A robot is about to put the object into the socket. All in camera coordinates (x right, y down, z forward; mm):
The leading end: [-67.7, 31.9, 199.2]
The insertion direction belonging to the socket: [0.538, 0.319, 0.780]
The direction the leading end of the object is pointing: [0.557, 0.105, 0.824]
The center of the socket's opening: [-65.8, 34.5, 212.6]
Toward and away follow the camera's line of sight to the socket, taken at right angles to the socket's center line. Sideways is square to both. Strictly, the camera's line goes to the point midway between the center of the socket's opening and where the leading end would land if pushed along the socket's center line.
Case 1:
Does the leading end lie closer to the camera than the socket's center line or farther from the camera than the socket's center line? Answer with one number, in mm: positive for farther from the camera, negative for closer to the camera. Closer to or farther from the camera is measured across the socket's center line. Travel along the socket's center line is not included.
-6.1
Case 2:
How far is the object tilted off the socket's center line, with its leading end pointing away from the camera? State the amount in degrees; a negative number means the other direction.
1
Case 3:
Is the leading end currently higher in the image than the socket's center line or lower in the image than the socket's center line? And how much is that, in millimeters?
Lower, 1.0 mm
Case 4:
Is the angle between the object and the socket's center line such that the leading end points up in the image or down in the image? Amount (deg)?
Up, 13 degrees
